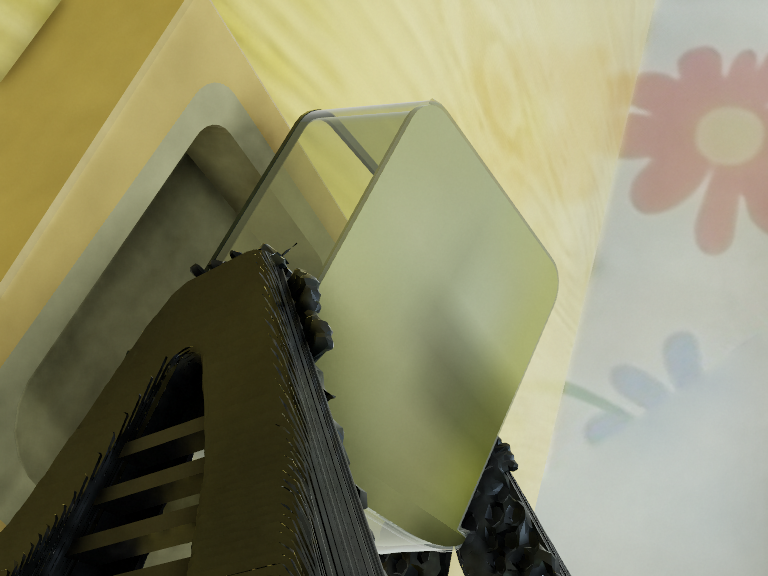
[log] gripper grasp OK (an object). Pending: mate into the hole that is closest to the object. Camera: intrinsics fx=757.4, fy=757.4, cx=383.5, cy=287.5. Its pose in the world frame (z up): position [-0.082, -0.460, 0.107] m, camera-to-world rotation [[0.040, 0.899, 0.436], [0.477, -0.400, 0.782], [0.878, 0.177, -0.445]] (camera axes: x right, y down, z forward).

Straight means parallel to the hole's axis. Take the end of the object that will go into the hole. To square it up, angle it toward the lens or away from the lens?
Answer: Toward the lens
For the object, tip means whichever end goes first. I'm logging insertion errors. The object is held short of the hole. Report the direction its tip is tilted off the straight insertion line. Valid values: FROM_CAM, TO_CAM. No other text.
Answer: FROM_CAM
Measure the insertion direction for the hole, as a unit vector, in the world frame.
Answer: [0.00, 0.00, -1.00]
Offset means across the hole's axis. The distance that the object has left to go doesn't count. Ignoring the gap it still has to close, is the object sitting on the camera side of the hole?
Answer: No
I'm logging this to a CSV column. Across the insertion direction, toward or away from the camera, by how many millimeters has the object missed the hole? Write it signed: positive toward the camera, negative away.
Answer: -4.7
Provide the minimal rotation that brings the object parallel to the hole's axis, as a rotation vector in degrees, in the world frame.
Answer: [-14, 10, 0]
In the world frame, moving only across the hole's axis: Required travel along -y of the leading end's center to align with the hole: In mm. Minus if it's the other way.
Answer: 7.7
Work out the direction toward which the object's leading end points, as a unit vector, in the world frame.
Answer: [0.18, 0.24, -0.96]
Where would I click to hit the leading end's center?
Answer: (317, 335)
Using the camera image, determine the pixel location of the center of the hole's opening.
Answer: (204, 348)
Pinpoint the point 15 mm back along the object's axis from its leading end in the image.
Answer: (383, 350)
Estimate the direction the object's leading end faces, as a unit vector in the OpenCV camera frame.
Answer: [-0.72, -0.10, 0.69]
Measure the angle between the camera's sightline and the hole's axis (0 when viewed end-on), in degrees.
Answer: 52
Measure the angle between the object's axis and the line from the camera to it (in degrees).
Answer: 42
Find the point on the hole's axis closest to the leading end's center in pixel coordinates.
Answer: (291, 372)
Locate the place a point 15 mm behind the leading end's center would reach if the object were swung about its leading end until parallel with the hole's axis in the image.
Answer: (399, 355)
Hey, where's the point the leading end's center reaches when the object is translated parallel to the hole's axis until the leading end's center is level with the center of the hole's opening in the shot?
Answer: (231, 314)
